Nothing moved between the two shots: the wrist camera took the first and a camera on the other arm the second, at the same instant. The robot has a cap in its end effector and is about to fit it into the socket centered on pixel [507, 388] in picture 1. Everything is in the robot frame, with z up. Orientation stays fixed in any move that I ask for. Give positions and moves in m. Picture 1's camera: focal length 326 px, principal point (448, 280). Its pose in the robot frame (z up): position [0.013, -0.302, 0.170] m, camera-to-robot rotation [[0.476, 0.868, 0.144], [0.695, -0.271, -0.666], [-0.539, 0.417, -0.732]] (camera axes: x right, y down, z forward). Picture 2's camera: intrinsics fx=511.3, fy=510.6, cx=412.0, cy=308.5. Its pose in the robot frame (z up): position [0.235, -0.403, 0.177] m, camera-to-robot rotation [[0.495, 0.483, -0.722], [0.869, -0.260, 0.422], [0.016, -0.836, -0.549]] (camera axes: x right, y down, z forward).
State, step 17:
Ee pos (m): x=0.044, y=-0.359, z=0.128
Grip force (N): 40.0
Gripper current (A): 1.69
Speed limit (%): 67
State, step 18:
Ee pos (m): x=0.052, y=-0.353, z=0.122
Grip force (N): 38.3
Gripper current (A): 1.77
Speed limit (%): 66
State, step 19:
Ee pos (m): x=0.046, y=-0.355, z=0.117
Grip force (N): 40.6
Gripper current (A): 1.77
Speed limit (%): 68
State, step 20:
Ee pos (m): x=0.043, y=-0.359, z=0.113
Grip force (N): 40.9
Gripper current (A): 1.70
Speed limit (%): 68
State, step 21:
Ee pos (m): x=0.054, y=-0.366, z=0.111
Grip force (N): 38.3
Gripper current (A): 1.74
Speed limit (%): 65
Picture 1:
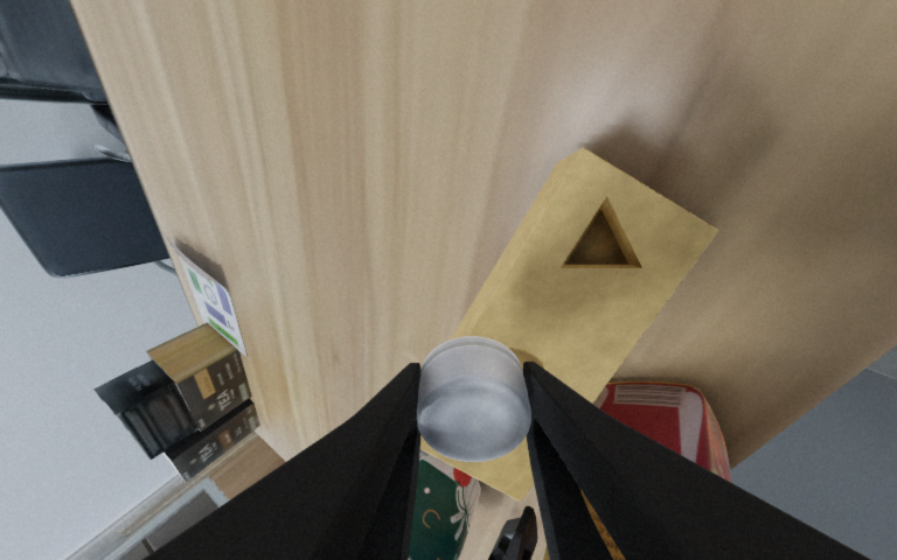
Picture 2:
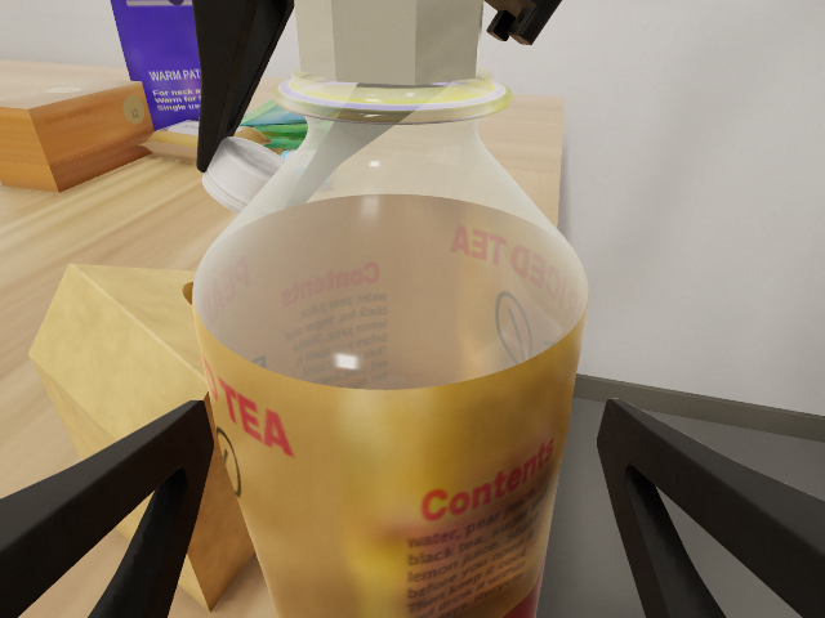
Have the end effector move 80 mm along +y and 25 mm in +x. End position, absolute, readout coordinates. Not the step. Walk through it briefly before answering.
Now at x=0.054, y=-0.366, z=0.111
Move by x=0.025, y=0.080, z=0.000
x: 0.054 + 0.025 = 0.079
y: -0.366 + 0.080 = -0.286
z: 0.111 + 0.000 = 0.111
=> x=0.079, y=-0.286, z=0.111
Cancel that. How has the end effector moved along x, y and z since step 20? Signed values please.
x=0.011, y=-0.007, z=-0.002
